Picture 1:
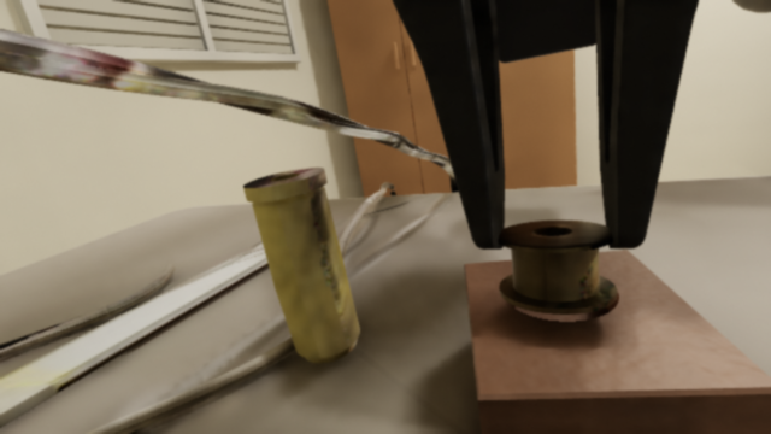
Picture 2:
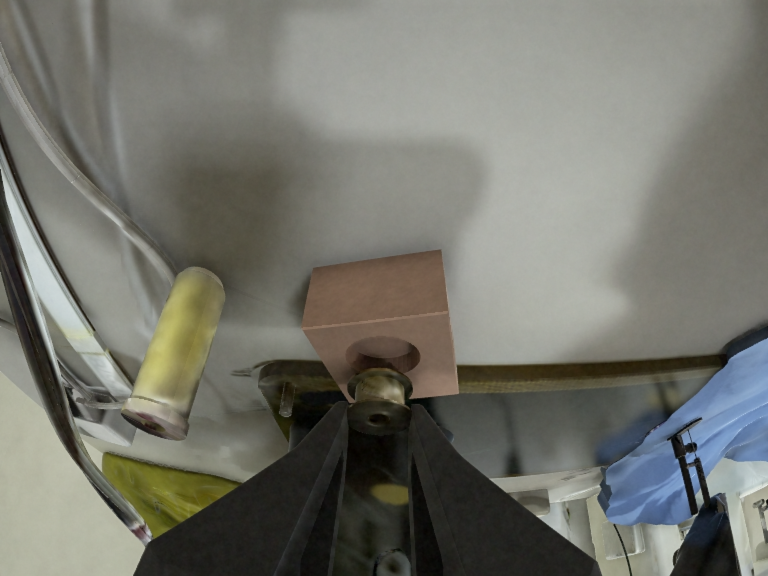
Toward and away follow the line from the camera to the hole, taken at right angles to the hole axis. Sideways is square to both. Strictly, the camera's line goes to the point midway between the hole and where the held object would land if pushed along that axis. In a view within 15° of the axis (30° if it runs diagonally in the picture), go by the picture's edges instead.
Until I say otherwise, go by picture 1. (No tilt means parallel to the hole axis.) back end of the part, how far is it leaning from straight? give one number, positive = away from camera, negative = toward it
+7°
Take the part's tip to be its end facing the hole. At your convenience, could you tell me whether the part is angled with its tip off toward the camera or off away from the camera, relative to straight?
Toward
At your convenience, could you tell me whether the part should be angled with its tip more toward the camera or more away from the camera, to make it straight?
Away
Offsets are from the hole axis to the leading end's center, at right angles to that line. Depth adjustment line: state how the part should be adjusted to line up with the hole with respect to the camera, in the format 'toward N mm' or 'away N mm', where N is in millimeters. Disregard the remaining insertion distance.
away 9.2 mm
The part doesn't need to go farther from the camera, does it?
Yes, it does.
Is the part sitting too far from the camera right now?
No
